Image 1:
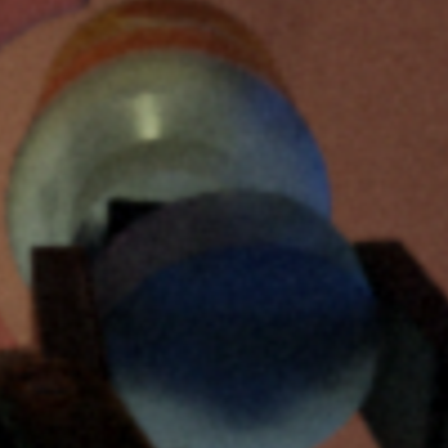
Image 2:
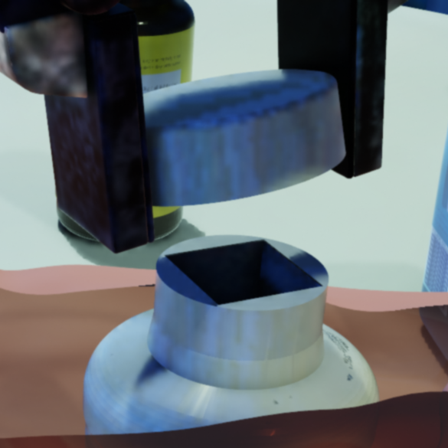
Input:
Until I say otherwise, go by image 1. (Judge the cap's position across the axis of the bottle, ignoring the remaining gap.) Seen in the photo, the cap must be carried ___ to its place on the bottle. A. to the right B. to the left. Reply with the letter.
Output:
B

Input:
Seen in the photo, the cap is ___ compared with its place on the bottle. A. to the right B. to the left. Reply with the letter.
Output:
A

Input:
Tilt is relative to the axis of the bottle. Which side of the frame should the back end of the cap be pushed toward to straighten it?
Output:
Left

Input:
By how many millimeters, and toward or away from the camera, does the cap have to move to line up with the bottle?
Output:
1.1 mm away from the camera.

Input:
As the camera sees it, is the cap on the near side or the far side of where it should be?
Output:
the near side

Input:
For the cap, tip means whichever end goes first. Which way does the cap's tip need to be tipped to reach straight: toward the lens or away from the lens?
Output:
Away from the lens, by 14°.
